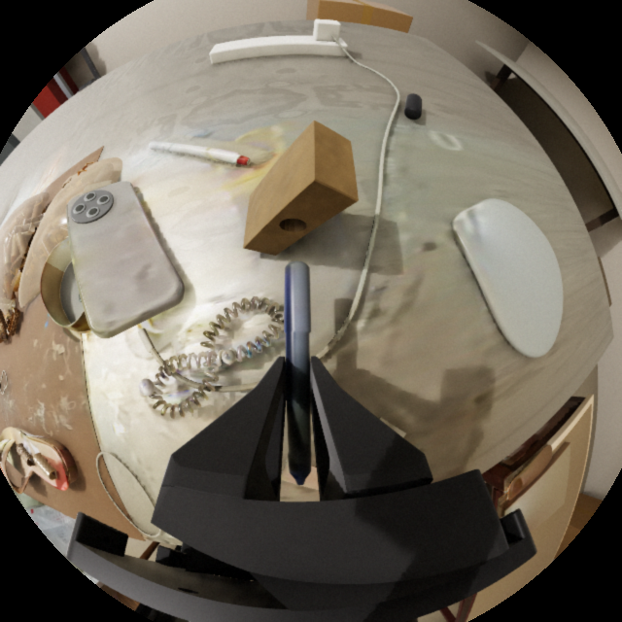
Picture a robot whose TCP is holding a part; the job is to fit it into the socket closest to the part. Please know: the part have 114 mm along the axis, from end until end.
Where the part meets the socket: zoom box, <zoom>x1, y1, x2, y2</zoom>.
<zoom>190, 200, 370, 380</zoom>
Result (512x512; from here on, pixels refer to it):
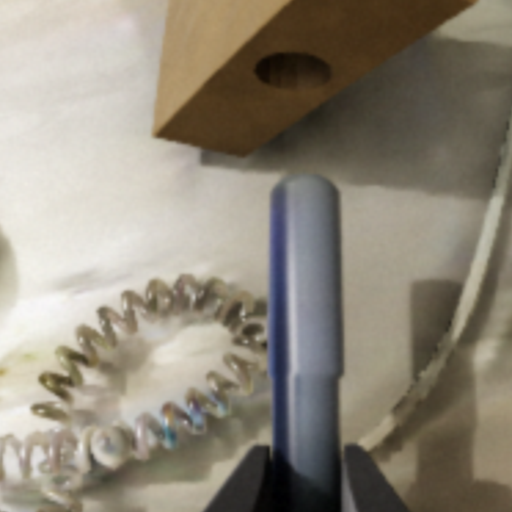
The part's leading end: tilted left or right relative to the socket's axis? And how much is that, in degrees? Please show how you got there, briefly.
Leading end at [305, 182]
50 mm back along its center line: [306, 466]
If it were straight, that would be at [302, 466]
The difference has a component of 4.9 px right
At about 5.93 px/mm, that's 4.9 / 5.93 = 0.8 mm
Its rear end leans asin(0.8 / 50) = 1° that way, so its leading end points left
Answer: left, 1°
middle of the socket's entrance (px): [293, 72]
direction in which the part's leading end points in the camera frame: [-0.01, -0.98, 0.17]
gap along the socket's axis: 23.8 mm
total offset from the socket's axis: 3.2 mm
